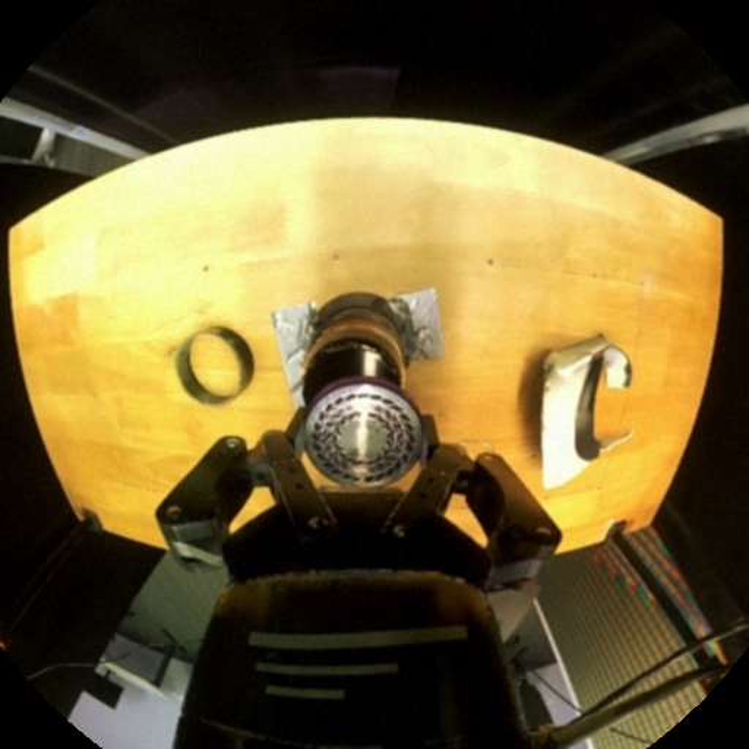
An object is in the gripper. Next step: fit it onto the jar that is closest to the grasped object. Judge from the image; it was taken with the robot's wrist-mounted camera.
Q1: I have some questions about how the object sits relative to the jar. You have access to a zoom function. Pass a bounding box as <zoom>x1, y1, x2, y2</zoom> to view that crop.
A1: <zoom>250, 310, 470, 530</zoom>
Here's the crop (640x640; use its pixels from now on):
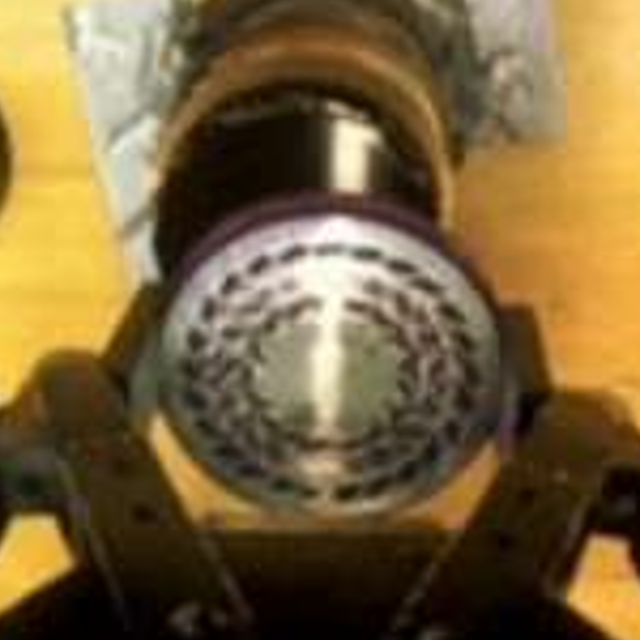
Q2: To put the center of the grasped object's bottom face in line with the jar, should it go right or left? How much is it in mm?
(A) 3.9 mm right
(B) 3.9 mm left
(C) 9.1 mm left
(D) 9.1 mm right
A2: C
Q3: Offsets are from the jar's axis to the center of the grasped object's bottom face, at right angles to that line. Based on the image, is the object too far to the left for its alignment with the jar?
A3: No
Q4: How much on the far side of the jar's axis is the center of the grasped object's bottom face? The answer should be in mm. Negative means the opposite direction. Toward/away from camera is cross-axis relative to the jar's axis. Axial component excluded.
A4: 12.3
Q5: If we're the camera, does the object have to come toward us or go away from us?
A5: toward us
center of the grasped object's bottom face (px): (330, 358)
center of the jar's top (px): (294, 250)
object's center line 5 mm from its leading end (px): (329, 370)
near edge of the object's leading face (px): (349, 190)
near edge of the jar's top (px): (308, 108)
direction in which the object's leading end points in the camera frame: [-0.01, -0.28, 0.96]
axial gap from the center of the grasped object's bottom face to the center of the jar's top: 21.5 mm
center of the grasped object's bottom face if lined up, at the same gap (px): (287, 294)
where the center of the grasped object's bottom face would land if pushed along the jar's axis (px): (332, 309)
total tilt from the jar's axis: 2°
